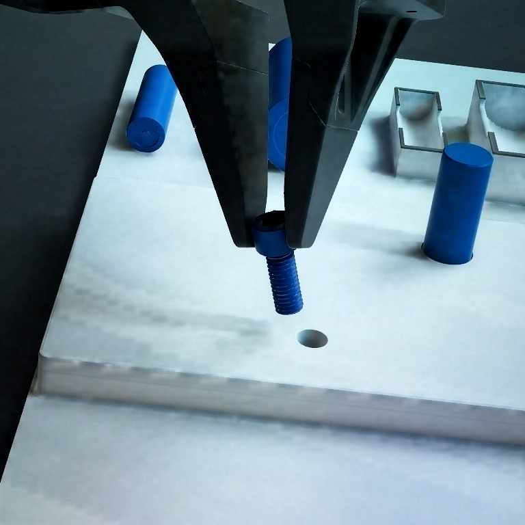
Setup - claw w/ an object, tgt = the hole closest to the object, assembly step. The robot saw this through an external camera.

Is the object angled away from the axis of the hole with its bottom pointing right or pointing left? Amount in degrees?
Right, 16 deg
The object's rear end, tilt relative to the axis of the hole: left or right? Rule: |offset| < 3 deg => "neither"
Left
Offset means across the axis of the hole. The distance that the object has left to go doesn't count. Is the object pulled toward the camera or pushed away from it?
pushed
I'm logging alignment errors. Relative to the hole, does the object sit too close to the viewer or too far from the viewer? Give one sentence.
It sits too far from the viewer.
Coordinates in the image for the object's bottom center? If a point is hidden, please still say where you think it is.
(289, 308)
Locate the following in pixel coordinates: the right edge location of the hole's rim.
(327, 340)
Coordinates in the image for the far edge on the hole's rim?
(313, 329)
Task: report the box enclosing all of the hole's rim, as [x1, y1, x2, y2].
[296, 329, 327, 347]
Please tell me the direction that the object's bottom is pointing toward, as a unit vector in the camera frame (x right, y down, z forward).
[0.16, 0.86, 0.48]
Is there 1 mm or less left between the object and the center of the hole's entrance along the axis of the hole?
No
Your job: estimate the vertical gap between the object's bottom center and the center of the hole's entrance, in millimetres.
7.8 mm
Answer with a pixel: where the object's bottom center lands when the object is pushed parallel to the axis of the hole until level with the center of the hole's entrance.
(286, 331)
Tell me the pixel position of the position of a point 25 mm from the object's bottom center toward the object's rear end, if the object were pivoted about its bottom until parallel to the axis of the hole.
(300, 233)
